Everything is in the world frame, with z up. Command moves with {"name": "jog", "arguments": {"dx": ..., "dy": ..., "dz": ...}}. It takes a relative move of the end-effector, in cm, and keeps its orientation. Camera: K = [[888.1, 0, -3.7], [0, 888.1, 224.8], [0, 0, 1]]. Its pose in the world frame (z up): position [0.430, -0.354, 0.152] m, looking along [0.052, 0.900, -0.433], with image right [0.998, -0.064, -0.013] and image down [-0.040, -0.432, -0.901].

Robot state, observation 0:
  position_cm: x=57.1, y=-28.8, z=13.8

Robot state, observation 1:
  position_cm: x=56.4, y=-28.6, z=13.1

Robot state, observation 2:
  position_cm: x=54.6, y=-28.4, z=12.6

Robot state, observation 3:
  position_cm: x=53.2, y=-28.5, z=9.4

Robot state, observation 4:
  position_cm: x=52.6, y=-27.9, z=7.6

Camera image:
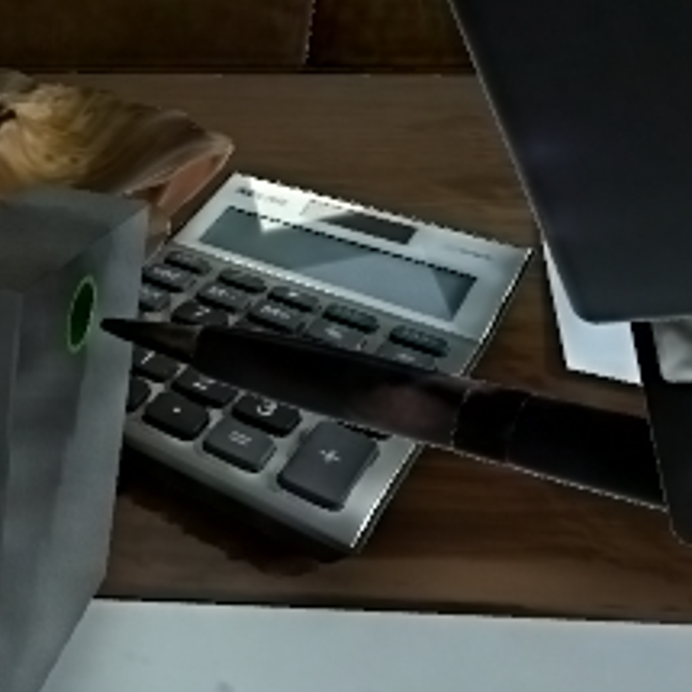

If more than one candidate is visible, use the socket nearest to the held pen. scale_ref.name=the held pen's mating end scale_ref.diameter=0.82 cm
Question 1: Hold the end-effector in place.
{"name": "jog", "arguments": {"dx": 0.0, "dy": 0.0, "dz": 0.0}}
